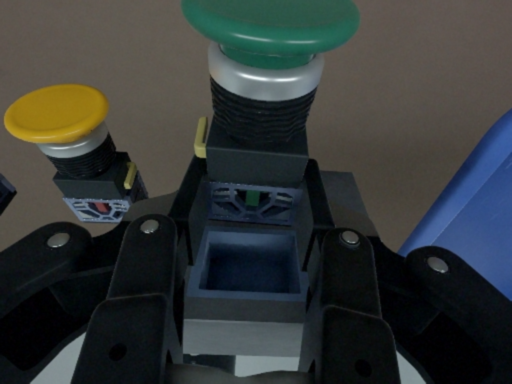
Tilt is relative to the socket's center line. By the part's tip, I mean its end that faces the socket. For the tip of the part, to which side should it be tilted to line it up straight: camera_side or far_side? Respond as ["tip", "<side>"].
["tip", "camera_side"]
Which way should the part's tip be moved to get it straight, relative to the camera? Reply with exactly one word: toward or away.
toward
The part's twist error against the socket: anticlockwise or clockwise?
The twist error is clockwise.
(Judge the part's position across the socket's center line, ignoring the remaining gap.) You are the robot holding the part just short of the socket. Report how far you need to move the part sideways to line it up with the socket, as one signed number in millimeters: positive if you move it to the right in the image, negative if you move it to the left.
+2 mm
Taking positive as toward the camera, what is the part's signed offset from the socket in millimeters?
-18 mm
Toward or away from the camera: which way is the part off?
Away from the camera
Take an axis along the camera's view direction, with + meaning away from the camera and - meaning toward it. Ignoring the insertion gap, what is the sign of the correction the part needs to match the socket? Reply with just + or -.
-
